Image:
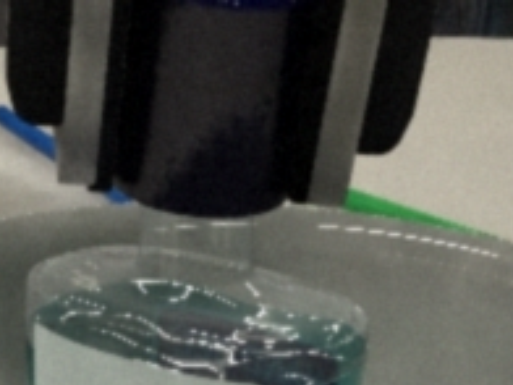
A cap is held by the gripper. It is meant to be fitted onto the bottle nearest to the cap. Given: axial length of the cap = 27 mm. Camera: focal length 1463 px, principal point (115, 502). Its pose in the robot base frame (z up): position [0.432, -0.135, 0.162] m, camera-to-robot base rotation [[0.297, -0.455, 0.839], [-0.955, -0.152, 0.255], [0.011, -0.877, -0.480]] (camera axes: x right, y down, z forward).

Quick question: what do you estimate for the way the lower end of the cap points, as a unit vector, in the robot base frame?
[0.07, 0.10, -0.99]
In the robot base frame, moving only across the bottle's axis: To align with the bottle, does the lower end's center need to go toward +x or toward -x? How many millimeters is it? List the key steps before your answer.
Move to the right ≈ -0.3 mm, along [0.24, -0.97, 0.00]
Move further from the camera ≈ 1.8 mm, along [0.97, 0.24, 0.00]
x: -0.3 × 0.24 + 1.8 × 0.97 = 1.7 mm
So: 1.7 mm +x
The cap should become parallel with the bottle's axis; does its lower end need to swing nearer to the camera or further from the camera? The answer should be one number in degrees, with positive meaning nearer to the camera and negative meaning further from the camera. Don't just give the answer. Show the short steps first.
If it were straight, the cap would be seen about 74° from end-on
It's seen about 68° from end-on
Its tail end leans 74 - 68 = 6° nearer to the camera, so its lower end points further from the camera
So: 6
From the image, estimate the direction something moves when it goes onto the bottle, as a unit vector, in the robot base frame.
[0.00, 0.00, -1.00]
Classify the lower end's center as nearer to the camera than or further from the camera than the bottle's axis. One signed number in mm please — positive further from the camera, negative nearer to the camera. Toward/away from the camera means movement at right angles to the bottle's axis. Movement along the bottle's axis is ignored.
-1.8
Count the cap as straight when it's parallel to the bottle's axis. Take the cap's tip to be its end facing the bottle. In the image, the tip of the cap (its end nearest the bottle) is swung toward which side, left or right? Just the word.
left
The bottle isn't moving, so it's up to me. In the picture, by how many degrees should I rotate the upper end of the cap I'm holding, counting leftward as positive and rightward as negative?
4°
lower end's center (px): (198, 181)
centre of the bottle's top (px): (193, 265)
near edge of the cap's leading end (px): (196, 218)
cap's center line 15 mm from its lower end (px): (212, 66)
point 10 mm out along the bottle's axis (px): (196, 192)
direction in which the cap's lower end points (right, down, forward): [-0.08, 0.82, 0.56]
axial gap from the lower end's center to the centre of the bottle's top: 11.9 mm
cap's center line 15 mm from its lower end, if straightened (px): (203, 62)
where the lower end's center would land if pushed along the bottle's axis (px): (195, 270)
